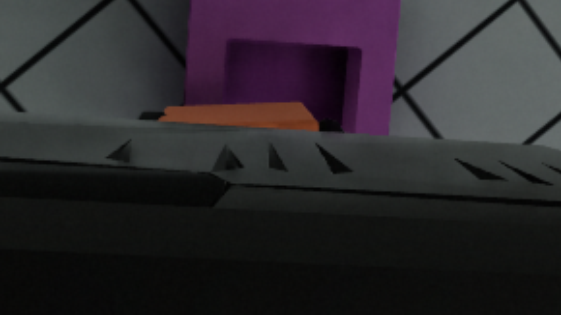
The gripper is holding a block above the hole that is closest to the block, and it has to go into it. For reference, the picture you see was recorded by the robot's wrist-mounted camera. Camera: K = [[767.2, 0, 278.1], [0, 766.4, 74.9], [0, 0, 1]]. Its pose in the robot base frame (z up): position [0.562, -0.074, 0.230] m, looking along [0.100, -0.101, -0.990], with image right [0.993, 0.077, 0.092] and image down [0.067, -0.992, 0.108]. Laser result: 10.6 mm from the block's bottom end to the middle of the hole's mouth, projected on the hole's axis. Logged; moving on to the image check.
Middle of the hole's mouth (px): (290, 109)
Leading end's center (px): (236, 170)
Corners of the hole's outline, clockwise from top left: (226, 37), (362, 47), (351, 177), (217, 170)
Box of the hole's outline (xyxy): [217, 37, 362, 177]
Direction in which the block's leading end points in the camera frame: [-0.07, -0.09, 0.99]
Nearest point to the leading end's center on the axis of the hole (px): (294, 115)
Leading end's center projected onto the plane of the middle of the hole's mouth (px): (234, 160)
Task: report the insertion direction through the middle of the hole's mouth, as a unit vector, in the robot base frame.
[0.00, 0.00, -1.00]
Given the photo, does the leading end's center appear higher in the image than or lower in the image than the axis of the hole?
Lower
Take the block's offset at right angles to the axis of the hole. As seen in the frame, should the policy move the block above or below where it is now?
Above
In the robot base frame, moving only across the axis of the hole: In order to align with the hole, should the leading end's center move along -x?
No
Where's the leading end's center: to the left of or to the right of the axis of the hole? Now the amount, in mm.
15 mm left
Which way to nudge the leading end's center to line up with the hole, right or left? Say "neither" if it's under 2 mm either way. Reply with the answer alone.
Right
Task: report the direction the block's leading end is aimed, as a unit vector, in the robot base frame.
[0.02, -0.02, -1.00]
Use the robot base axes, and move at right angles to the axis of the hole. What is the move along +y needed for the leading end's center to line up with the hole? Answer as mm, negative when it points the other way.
15
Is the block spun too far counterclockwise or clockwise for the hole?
Counterclockwise
